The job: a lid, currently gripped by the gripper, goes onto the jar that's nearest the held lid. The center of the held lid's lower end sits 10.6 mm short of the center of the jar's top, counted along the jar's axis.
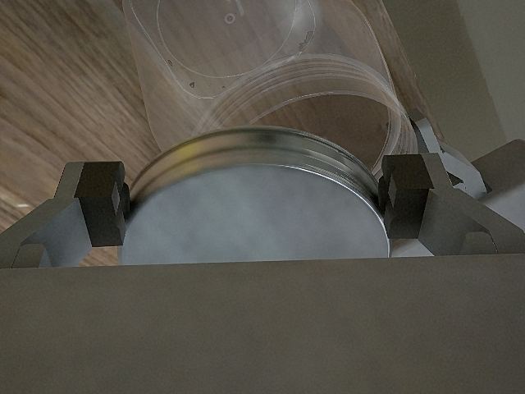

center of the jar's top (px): (312, 187)
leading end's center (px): (254, 229)
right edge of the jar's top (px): (418, 142)
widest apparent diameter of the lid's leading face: 265 px
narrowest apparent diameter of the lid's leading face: 182 px
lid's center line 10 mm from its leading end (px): (255, 252)
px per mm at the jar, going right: 3.0
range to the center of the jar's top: 20.1 cm
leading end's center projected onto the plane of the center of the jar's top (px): (246, 206)
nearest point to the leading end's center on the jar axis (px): (323, 208)
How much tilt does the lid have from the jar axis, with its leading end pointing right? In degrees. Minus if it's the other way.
13
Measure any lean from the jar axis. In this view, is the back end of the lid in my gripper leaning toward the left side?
Yes
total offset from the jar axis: 23.1 mm
